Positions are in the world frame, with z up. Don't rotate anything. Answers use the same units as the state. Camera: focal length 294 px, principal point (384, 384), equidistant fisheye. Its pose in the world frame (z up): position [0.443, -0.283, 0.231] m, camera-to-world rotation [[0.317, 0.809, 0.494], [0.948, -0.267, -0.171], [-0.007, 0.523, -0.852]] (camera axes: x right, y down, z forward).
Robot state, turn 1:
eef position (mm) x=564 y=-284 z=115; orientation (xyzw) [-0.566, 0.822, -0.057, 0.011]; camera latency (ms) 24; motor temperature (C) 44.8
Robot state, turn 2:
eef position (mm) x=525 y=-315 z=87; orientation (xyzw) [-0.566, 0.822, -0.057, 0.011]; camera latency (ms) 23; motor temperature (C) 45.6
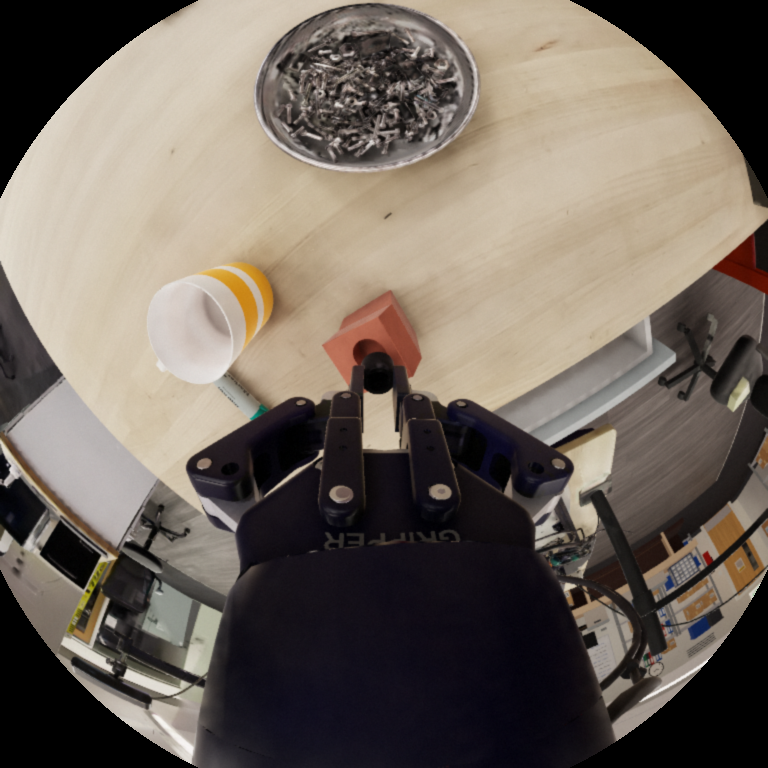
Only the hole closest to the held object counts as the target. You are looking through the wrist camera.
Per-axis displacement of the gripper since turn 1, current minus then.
x=-39 y=-31 z=-28

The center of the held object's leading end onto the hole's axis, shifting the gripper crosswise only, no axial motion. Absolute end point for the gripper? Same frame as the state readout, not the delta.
x=520 y=-320 z=85
